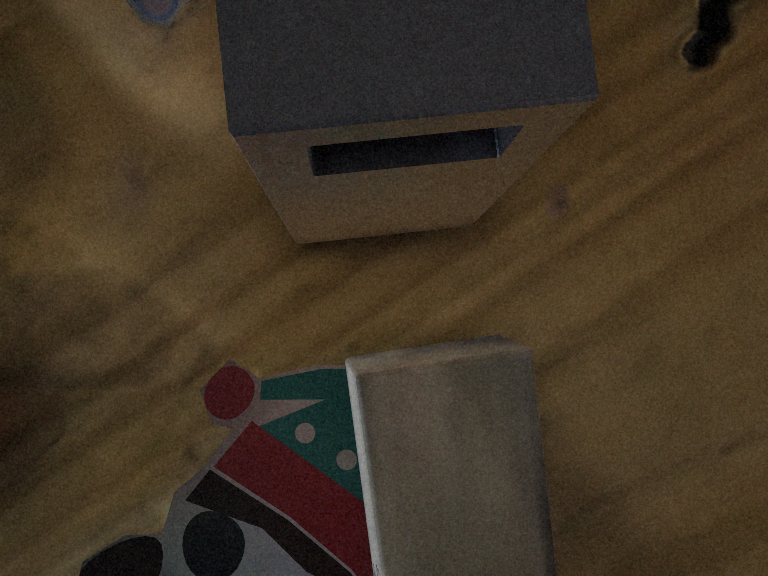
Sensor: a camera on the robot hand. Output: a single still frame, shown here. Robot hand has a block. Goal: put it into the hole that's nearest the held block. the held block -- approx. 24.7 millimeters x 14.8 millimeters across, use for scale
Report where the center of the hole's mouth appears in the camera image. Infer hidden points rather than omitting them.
[411, 152]
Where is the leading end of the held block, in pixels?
[434, 352]
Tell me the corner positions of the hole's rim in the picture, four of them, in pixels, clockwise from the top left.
[305, 146], [525, 124], [499, 157], [313, 176]
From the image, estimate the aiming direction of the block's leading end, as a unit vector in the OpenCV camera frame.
[-0.13, -0.99, -0.10]
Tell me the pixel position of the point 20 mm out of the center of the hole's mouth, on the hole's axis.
[429, 309]
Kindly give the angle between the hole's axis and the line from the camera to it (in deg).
76°
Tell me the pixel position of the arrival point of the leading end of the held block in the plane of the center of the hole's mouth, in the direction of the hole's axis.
[413, 176]
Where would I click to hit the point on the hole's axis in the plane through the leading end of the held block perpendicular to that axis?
[435, 355]
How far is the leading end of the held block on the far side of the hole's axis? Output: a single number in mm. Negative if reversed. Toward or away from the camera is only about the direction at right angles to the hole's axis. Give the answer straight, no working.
14.9
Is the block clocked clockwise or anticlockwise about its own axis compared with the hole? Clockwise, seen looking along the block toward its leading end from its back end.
clockwise
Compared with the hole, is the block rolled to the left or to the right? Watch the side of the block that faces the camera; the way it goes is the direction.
right
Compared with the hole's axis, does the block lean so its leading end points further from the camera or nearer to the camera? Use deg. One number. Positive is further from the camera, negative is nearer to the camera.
-9
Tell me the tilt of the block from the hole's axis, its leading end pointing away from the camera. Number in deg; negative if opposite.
-9
